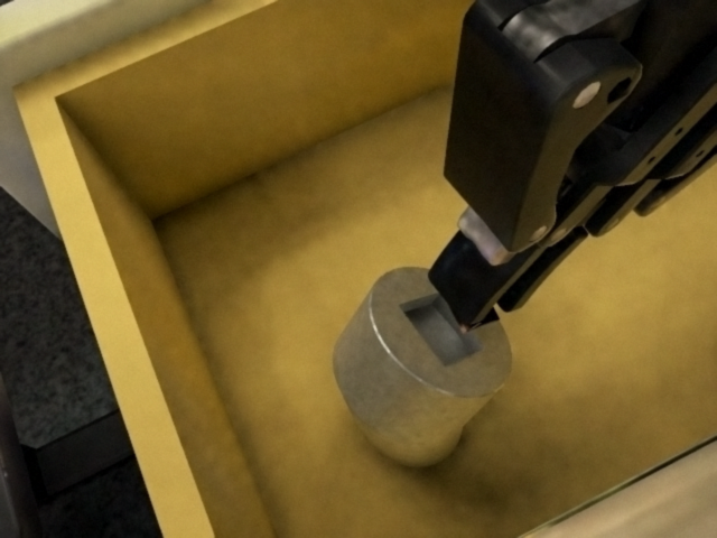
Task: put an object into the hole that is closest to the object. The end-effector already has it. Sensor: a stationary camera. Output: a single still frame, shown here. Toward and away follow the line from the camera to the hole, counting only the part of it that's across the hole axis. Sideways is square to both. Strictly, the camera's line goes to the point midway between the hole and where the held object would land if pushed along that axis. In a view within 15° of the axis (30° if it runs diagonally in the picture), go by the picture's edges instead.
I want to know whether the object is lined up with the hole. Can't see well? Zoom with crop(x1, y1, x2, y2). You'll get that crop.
crop(330, 220, 490, 380)
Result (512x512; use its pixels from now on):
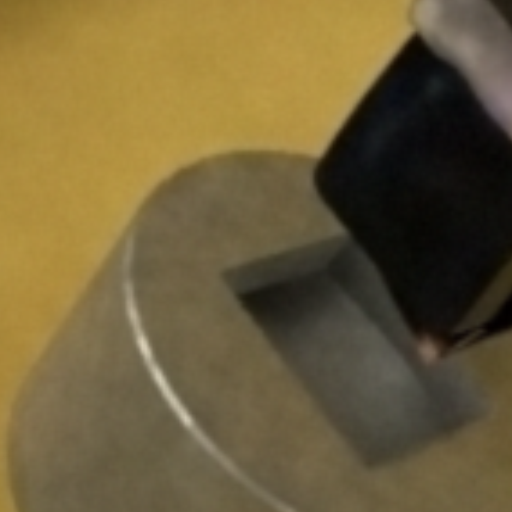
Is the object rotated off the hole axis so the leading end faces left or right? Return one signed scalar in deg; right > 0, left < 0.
-10
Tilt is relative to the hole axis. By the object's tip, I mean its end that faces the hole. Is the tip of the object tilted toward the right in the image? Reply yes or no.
no
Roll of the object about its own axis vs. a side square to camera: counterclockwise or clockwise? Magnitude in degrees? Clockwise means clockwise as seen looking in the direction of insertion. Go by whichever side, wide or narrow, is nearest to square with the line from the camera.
14 degrees clockwise
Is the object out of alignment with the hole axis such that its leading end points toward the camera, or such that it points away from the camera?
away
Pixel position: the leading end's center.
[434, 257]
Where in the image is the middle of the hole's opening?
[362, 342]
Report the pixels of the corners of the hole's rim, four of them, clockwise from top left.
[216, 271], [359, 228], [505, 412], [365, 470]
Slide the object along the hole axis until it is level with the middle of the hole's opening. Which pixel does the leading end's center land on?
[366, 340]
